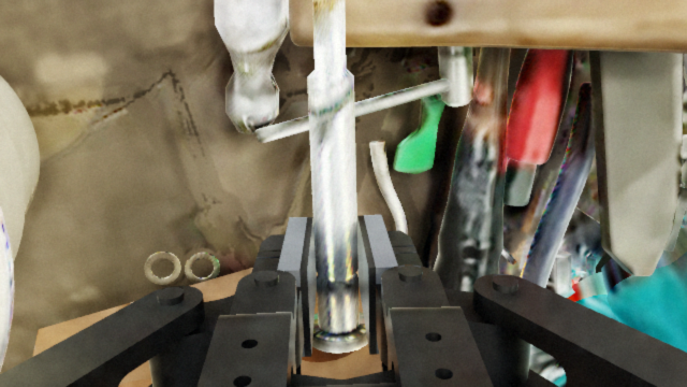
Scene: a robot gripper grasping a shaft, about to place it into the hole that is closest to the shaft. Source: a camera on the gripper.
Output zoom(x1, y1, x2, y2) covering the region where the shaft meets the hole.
zoom(100, 27, 460, 387)
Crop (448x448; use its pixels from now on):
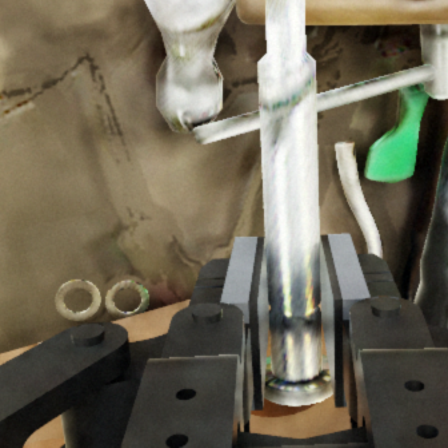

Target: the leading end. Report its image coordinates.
[297, 386]

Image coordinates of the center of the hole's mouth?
[281, 386]

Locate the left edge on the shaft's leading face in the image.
[255, 389]

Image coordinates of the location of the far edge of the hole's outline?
[278, 361]

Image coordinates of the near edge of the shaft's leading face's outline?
[301, 409]

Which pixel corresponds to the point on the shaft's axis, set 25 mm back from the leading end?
[294, 288]

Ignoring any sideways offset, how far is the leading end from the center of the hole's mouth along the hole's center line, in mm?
1.5 mm

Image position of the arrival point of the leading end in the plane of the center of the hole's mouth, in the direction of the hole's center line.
[298, 391]

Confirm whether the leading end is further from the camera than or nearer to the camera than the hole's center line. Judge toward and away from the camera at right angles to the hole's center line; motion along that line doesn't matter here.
nearer

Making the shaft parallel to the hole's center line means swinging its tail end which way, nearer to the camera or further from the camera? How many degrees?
nearer, 2°

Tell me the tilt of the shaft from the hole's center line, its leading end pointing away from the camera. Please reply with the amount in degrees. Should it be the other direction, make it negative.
-2

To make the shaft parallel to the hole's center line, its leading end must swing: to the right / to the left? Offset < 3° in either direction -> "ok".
right

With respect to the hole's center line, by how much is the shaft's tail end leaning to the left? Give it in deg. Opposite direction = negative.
-6

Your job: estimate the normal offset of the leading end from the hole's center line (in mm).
5.0 mm
